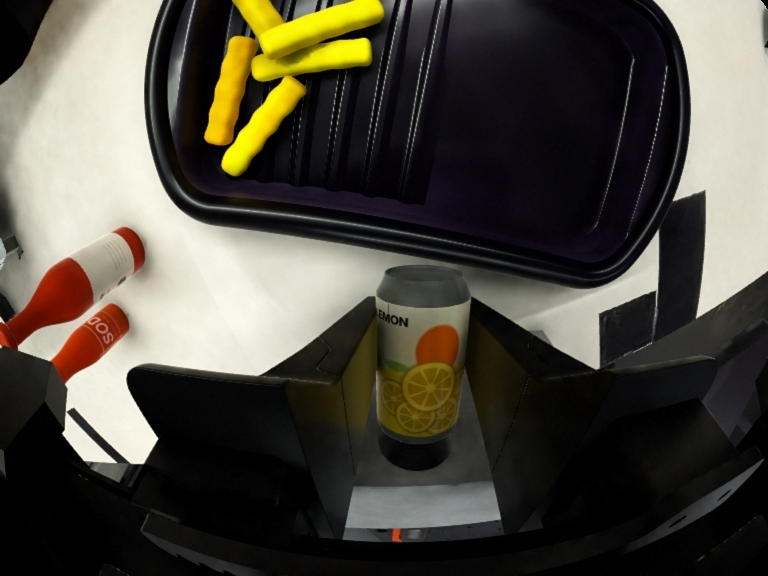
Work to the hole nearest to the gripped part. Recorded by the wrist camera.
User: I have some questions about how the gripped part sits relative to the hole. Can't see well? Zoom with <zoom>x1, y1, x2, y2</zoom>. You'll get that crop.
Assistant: <zoom>210, 190, 560, 540</zoom>
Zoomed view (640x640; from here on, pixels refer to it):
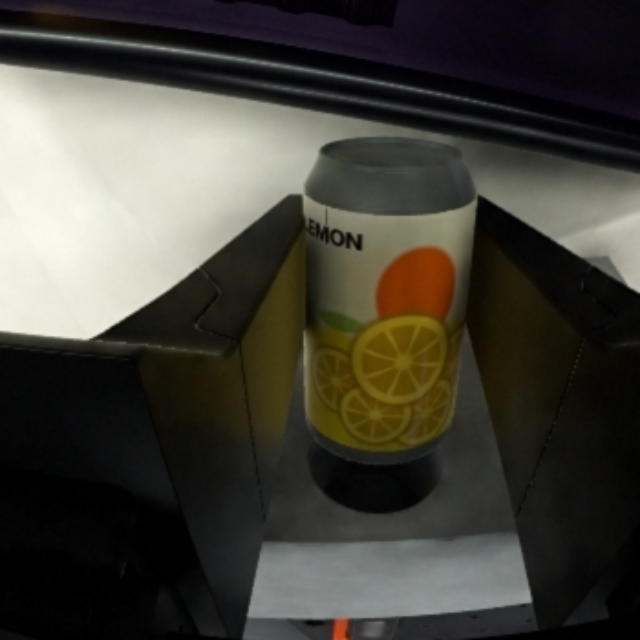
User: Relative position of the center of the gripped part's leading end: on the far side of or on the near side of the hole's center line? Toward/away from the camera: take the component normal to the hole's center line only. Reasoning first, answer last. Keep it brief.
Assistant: Leading end at (378,419), hole at (376,456)
Gap along the axis ≈ 14.5 mm
Pushed straight in, it lands at (373,462)
Its miss has a component of 6.8 px to the near side
Scale that way ≈ 3.71 px/mm
Offset = 6.8 / 3.71 = 1.8 mm
=> near side
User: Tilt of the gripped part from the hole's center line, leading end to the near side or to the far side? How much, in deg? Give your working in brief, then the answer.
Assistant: If it were straight, the gripped part would be seen about 40° from end-on
It's seen about 52° from end-on
Its tail end leans 52 - 40 = 12° to the far side, so its leading end points to the near side
=> near side, 12°
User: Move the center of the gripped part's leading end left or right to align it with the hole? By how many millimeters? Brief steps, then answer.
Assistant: Leading end at (378,419), hole at (376,456)
Gap along the axis ≈ 14.5 mm
Pushed straight in, it lands at (373,462)
Its miss has a component of 1.9 px left
Scale that way ≈ 4.75 px/mm
Offset = 1.9 / 4.75 = 0.4 mm
=> right, 0.4 mm
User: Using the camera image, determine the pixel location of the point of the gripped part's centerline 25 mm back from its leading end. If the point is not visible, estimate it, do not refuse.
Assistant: (385,306)
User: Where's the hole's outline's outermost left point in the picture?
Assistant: (307,448)
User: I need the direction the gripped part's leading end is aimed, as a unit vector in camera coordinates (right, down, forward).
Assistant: [0.00, 0.97, 0.25]
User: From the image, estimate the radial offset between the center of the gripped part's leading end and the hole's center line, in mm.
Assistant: 1.9 mm
